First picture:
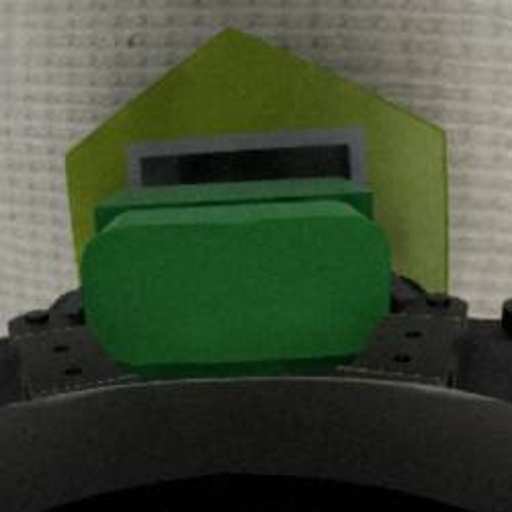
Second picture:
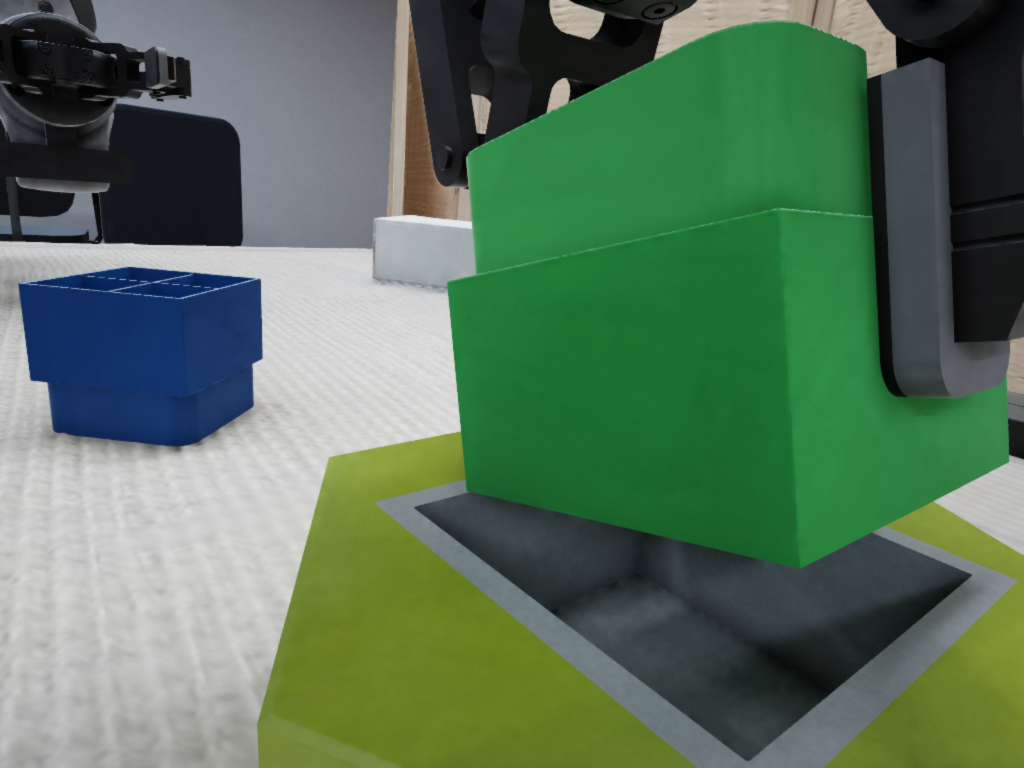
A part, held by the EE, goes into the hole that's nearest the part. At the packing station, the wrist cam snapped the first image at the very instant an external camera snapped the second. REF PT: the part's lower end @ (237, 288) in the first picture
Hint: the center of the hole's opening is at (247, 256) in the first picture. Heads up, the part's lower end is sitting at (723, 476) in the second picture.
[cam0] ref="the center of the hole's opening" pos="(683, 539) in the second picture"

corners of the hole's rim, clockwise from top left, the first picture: (139, 157), (348, 143), (355, 356), (159, 350)
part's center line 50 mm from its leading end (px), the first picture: (239, 356)
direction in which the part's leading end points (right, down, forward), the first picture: [0.03, -0.16, 0.99]
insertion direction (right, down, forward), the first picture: [0.29, -0.16, 0.94]
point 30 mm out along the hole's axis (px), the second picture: (712, 366)
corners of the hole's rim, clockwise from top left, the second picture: (412, 507), (656, 442), (973, 574), (747, 763)
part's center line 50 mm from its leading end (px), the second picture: (704, 174)
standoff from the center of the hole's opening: 10 mm
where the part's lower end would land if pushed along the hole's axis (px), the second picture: (713, 531)
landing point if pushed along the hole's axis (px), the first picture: (245, 279)

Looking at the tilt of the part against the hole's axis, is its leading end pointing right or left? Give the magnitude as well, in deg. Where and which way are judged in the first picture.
left, 15°

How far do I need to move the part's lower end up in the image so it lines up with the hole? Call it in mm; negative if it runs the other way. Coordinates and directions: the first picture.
+7

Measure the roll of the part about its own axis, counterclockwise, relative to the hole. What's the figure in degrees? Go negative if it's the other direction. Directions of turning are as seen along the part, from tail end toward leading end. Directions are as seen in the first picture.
-1

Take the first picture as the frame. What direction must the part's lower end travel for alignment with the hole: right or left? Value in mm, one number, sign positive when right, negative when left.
0

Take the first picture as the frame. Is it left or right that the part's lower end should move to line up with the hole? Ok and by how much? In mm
0 mm
